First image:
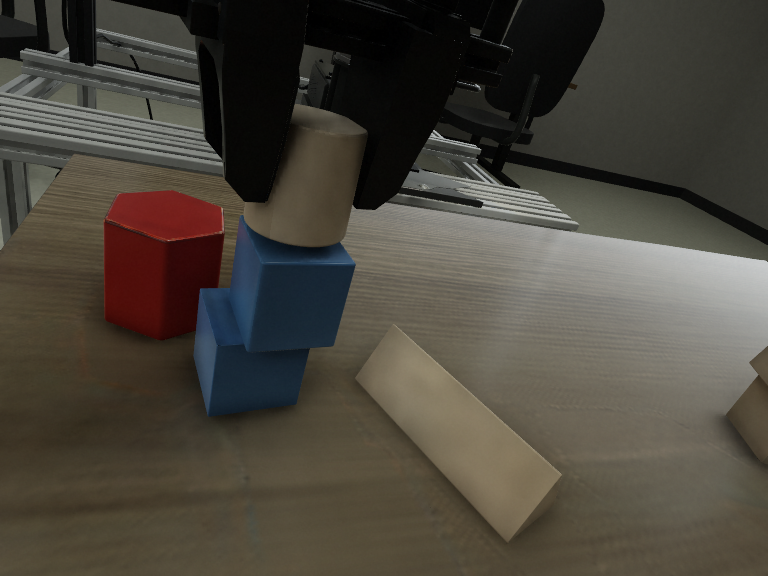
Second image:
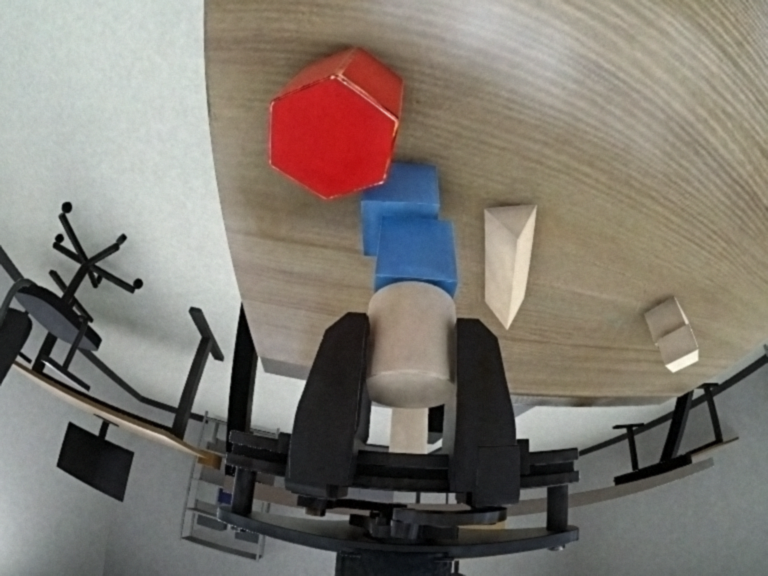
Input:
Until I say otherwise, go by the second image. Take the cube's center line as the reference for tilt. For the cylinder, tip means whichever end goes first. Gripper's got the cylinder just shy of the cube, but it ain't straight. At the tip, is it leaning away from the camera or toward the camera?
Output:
Away
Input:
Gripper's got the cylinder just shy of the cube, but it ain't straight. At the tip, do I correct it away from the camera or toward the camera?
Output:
Toward
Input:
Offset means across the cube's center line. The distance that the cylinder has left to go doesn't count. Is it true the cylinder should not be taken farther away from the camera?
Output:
No
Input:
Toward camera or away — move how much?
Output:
2 mm away from the camera.
